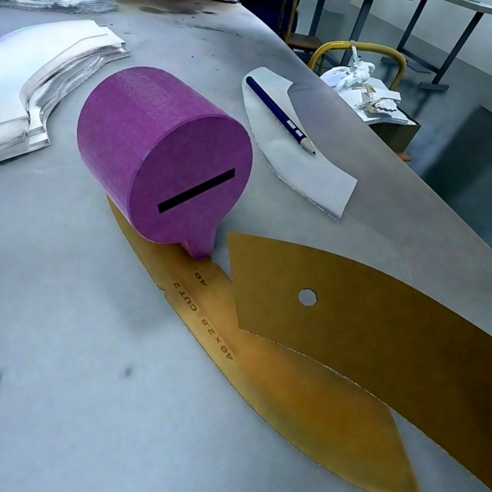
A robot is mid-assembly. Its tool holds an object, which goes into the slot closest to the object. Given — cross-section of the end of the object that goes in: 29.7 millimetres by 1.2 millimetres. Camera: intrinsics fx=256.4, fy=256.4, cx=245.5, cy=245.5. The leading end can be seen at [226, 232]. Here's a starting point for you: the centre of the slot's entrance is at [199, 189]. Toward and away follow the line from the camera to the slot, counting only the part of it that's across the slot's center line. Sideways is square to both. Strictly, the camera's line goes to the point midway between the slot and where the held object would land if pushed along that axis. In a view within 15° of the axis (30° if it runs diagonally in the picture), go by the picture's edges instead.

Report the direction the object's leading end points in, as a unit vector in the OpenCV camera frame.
[-0.66, -0.65, 0.37]

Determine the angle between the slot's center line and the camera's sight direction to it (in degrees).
51.4

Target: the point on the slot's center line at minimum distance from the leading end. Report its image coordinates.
[239, 227]

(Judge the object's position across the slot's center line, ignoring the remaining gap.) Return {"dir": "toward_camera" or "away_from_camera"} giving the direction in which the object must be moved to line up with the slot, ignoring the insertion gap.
{"dir": "away_from_camera"}

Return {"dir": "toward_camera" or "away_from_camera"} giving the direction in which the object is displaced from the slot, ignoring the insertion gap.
{"dir": "toward_camera"}

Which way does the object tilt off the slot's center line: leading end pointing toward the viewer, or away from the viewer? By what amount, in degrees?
1.2 deg toward

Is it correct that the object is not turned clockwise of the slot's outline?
Yes

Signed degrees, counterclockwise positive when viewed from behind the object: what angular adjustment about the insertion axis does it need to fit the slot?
-11.2

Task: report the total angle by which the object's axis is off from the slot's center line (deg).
1.2
